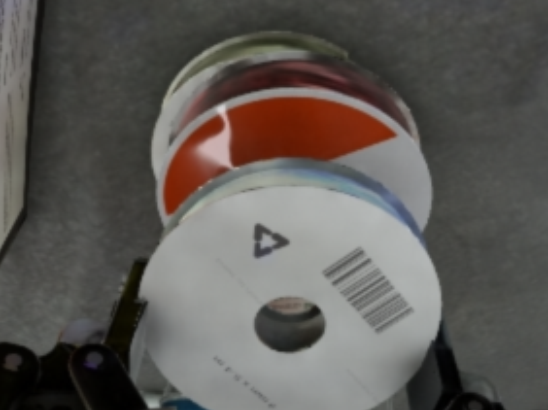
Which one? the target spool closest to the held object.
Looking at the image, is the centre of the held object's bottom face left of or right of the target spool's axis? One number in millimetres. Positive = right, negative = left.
-0.2
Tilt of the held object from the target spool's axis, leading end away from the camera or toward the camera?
Away
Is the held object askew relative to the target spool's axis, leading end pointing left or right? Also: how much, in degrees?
Left, 1 deg
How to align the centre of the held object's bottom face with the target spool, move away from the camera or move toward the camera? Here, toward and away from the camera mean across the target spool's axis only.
Away
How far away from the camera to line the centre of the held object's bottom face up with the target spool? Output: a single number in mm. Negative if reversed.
6.3
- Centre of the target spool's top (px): (293, 210)
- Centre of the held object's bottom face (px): (291, 286)
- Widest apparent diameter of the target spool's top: 277 px
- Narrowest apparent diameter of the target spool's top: 206 px
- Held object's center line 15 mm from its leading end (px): (291, 316)
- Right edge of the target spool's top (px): (431, 210)
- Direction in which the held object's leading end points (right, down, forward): [0.04, -0.29, 0.96]
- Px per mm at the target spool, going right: 2.8
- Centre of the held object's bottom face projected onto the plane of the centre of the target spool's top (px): (293, 196)
